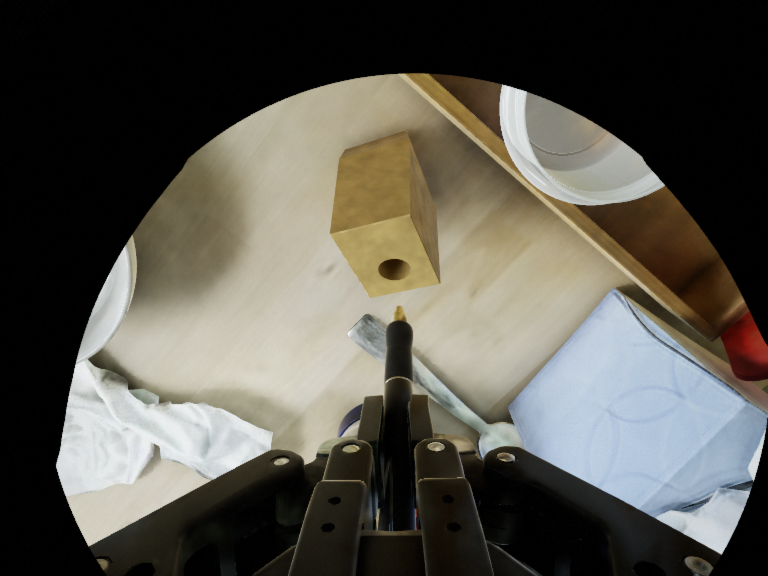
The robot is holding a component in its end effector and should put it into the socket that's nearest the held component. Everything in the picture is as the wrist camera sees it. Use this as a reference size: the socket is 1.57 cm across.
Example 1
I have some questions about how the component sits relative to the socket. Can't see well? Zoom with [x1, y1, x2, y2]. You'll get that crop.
[320, 230, 490, 400]
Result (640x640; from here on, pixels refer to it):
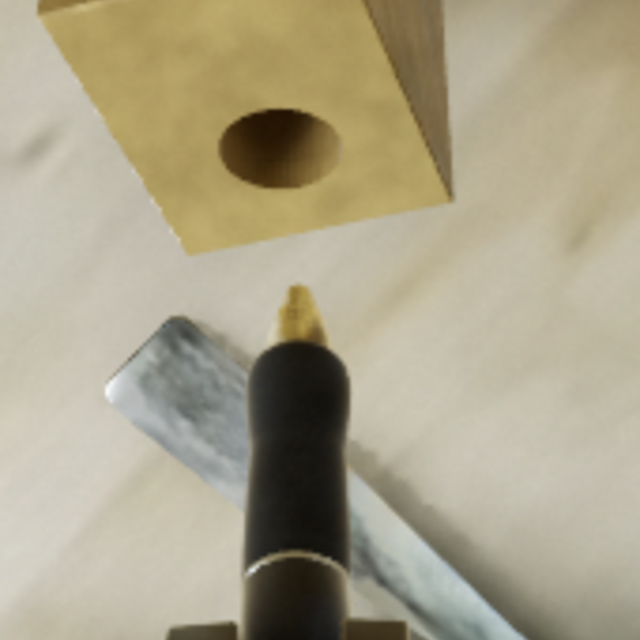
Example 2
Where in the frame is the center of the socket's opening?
x=280, y=150
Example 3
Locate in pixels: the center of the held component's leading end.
x=299, y=291
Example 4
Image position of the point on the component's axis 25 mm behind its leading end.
x=298, y=439
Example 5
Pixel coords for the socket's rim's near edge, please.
x=280, y=108
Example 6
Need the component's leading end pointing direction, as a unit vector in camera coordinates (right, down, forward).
[0.03, -0.63, 0.78]
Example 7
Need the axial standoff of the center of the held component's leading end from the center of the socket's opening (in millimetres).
21 mm
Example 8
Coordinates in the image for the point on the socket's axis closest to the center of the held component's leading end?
x=279, y=280
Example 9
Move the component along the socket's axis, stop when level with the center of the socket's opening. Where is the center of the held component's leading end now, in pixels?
x=300, y=161
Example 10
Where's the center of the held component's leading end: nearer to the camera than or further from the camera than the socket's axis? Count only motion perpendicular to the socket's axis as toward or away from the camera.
further
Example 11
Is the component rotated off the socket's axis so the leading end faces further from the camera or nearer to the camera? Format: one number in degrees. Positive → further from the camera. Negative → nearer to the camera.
13
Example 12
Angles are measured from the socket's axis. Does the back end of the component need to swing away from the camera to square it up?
Yes
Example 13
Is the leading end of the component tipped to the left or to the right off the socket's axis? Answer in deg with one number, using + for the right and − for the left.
0
